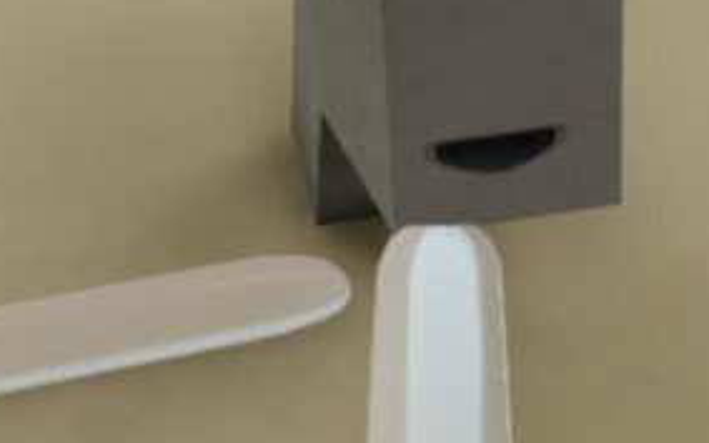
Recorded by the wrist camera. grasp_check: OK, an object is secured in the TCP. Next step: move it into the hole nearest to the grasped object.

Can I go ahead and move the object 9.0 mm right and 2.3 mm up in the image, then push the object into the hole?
No. Swing the object's back end 15° right, pivoting on its leading end. Then make that move, and guide it straight in.

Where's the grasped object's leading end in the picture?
(438, 227)

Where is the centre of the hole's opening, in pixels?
(496, 153)

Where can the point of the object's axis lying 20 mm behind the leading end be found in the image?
(441, 327)

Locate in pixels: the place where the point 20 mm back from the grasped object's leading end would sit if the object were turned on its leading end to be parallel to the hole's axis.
(496, 317)

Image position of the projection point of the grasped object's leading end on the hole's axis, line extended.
(525, 194)

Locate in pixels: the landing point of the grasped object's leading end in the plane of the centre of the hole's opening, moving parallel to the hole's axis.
(412, 185)
